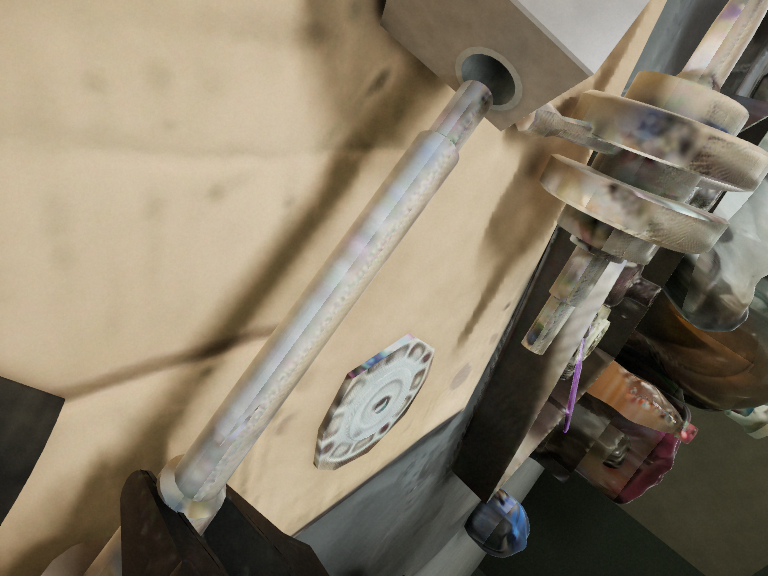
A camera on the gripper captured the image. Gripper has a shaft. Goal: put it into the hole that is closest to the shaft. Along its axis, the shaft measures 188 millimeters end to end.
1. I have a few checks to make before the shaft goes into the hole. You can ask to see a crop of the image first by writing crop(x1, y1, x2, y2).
crop(270, 0, 580, 310)
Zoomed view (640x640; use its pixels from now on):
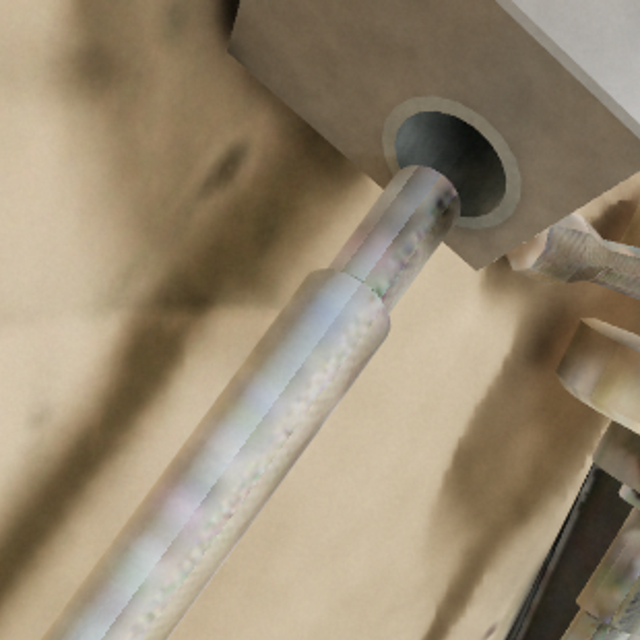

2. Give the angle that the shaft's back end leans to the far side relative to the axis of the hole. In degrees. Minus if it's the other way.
-1.2

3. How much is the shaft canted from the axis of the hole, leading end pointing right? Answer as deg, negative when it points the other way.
-1.0

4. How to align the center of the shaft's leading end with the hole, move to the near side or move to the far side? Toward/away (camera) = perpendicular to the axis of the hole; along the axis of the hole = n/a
Near side

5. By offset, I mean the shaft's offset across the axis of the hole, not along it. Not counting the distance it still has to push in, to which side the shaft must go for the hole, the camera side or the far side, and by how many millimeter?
To the camera side, 7.0 mm.

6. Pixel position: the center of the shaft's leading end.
(426, 197)

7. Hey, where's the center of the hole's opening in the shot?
(448, 167)

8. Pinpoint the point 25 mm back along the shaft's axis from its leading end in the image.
(304, 367)

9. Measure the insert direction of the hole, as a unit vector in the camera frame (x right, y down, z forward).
[0.60, -0.80, 0.00]

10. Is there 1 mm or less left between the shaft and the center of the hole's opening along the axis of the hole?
Yes

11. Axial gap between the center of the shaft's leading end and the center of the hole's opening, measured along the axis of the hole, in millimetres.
0.8 mm

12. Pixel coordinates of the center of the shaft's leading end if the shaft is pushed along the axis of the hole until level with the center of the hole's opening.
(430, 192)
